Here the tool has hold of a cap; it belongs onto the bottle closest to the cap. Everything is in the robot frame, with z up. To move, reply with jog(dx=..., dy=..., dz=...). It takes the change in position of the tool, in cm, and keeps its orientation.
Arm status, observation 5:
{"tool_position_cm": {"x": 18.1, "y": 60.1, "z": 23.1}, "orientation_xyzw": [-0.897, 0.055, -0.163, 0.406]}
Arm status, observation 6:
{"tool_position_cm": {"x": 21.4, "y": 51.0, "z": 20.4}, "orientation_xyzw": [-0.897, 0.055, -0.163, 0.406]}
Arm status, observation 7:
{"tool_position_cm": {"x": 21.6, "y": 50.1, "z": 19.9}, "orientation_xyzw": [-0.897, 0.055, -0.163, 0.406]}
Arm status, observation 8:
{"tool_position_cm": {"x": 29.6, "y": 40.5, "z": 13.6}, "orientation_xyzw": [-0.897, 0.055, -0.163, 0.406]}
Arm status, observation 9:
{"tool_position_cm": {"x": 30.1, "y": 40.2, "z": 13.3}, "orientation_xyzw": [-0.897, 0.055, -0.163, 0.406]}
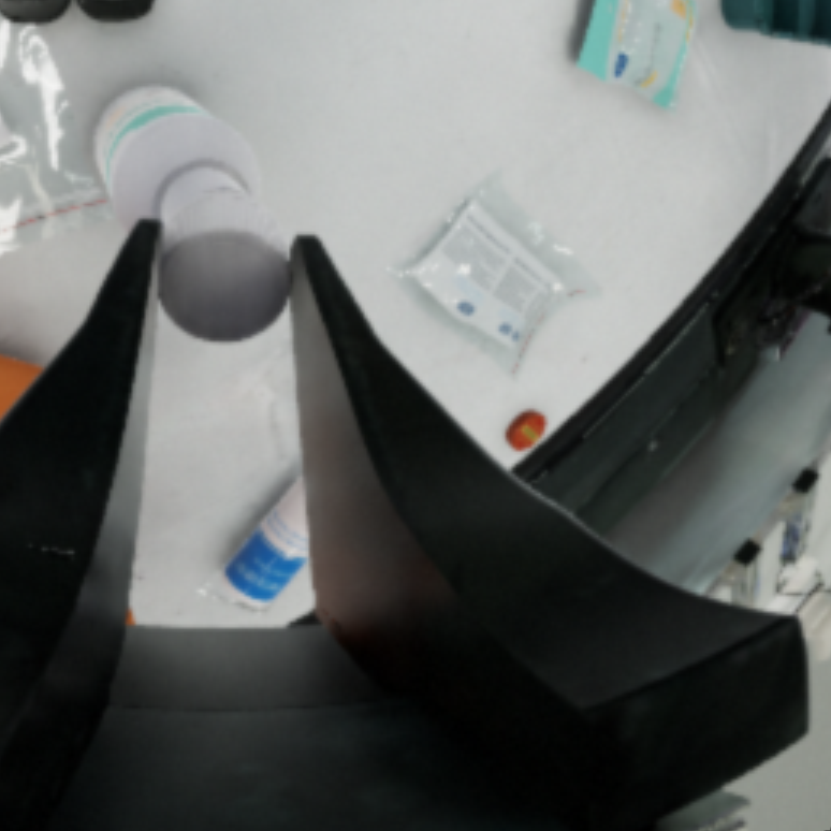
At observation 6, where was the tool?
{"x": 21.4, "y": 51.0, "z": 20.4}
